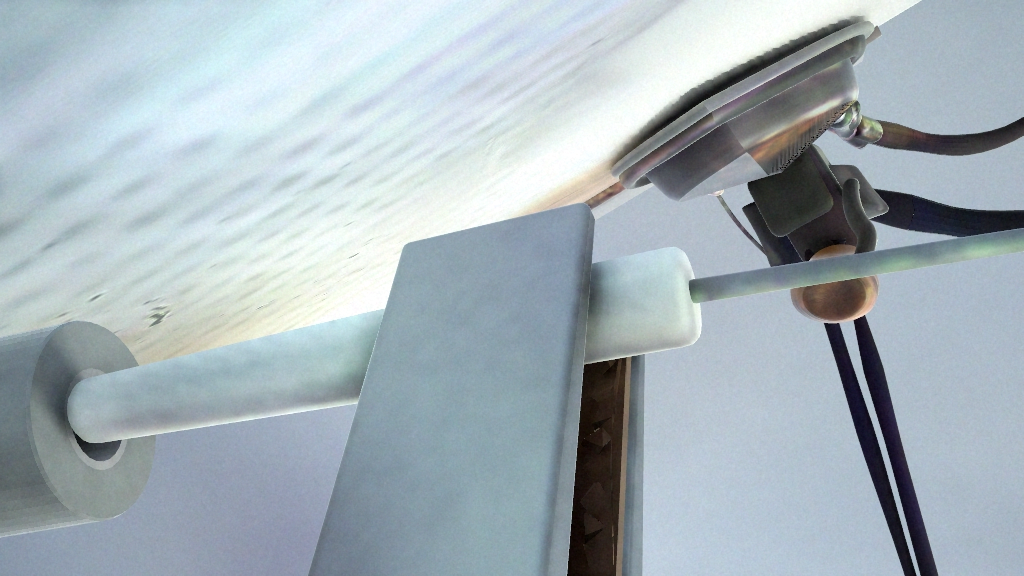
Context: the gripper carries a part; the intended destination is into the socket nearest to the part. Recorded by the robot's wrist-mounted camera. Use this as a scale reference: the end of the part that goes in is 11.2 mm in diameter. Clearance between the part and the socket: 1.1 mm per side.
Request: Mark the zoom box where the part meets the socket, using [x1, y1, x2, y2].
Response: [0, 170, 390, 560]
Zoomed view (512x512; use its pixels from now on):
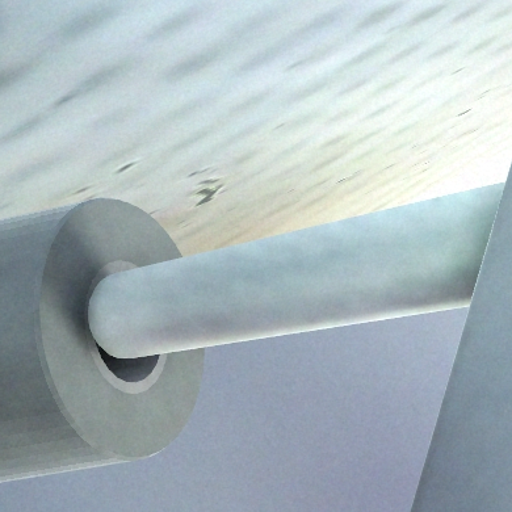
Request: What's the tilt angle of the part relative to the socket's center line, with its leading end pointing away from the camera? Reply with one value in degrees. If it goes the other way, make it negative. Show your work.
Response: If it were straight, the part would be seen about 54° from end-on
It's seen about 51° from end-on
Its tail end leans 54 - 51 = 3° towards the camera, so its leading end points away from the camera
Final answer: 3
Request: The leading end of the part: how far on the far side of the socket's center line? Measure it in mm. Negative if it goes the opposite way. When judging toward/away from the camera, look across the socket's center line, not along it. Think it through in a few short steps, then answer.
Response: Leading end at (111, 317), socket at (128, 326)
Gap along the axis ≈ 1.4 mm
Pushed straight in, it lands at (101, 319)
Its miss has a component of 25.3 px towards the camera
Scale that way ≈ 5.26 px/mm
Offset = 25.3 / 5.26 = 4.8 mm
Final answer: -4.8
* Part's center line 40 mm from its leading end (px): (408, 261)
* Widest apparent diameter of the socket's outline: 112 px
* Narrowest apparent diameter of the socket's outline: 69 px
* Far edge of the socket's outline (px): (161, 320)
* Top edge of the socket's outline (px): (118, 271)
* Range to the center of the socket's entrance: 20.2 cm
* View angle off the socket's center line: 54 degrees
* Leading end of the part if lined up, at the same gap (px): (138, 324)
